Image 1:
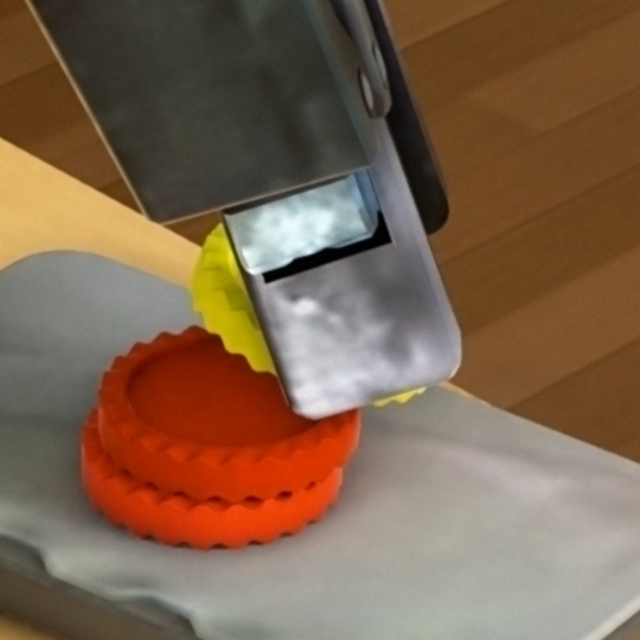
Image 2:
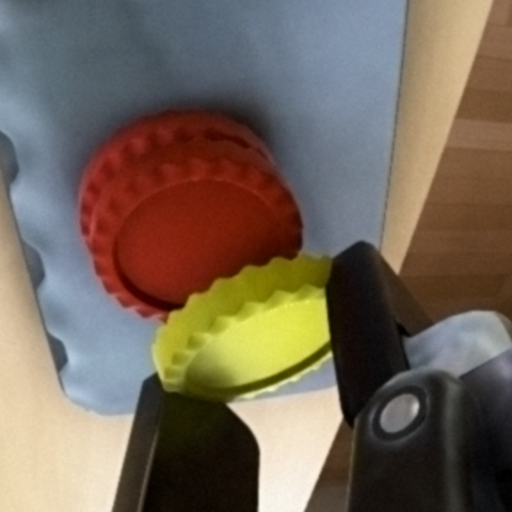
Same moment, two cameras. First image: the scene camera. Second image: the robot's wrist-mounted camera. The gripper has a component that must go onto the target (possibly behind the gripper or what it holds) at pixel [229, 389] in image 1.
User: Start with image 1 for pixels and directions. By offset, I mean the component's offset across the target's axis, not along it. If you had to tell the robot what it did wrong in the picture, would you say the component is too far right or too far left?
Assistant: I'd say it's too far right.
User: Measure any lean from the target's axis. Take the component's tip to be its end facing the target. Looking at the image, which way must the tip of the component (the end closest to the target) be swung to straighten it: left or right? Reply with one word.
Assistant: right
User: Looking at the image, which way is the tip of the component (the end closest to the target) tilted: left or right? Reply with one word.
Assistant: left
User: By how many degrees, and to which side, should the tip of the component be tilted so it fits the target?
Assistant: 19.4° to the right
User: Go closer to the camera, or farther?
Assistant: Closer.
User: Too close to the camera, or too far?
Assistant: Too far.
